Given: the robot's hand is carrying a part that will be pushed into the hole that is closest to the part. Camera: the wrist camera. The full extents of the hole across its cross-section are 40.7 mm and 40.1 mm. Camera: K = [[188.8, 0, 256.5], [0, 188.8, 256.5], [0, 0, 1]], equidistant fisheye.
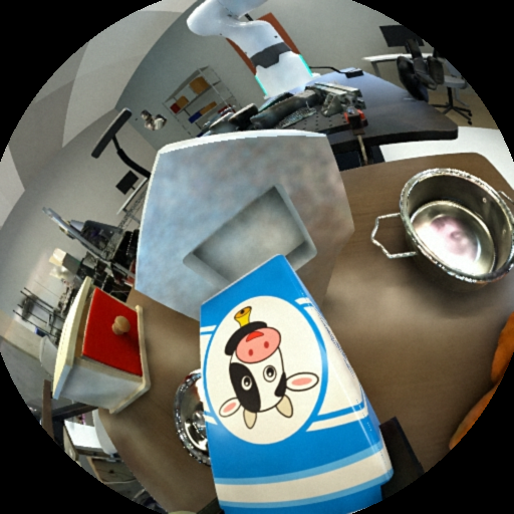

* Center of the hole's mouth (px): (259, 256)
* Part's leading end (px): (262, 303)
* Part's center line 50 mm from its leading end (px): (299, 419)
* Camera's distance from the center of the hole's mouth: 6.9 cm
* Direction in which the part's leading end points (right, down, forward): [-0.20, -0.54, 0.82]
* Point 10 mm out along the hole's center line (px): (269, 275)
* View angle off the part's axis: 49 deg
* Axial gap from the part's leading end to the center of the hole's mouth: 4.3 mm
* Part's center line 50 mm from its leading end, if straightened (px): (315, 413)
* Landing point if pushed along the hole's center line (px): (258, 296)

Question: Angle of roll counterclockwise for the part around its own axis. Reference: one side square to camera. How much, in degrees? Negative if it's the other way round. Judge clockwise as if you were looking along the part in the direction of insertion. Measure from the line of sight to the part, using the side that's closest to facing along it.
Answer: 21

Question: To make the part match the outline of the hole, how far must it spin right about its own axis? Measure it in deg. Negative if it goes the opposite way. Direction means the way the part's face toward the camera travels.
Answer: -1

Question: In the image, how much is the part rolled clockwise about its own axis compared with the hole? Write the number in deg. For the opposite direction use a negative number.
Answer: 1

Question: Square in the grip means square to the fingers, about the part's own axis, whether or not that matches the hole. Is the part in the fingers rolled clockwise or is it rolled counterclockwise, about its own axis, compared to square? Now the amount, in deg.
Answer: Clockwise, 1 deg

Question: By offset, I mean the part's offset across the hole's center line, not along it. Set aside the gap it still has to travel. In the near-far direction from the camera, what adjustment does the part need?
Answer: Move it nearer the camera.

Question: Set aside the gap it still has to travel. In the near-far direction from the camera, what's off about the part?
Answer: It's too far from the camera.

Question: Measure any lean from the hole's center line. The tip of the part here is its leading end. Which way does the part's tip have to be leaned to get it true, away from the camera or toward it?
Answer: Toward

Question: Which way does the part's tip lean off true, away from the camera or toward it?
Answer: Away

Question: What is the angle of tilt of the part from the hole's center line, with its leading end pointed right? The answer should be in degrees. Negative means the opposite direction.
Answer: 5

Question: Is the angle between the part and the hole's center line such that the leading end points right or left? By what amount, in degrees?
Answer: Right, 5 deg
